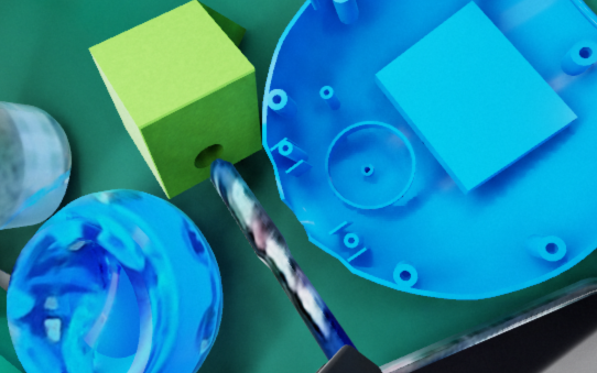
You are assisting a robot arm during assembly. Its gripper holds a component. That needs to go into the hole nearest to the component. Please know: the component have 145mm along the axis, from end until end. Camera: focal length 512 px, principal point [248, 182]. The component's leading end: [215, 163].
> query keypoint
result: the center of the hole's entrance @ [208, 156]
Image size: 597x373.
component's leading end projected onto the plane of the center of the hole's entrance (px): [212, 159]
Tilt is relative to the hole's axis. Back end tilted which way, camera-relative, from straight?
Toward the camera.
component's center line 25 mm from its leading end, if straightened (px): [243, 203]
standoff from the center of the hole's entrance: 0.0026 m
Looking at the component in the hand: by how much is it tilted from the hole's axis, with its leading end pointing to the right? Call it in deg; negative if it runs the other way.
1
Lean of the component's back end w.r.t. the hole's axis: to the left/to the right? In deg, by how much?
1 degree left
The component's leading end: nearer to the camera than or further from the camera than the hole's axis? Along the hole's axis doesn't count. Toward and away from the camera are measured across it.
further
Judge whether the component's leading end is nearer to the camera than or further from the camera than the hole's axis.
further
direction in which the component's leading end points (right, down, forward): [-0.47, -0.68, 0.56]
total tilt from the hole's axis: 6 degrees
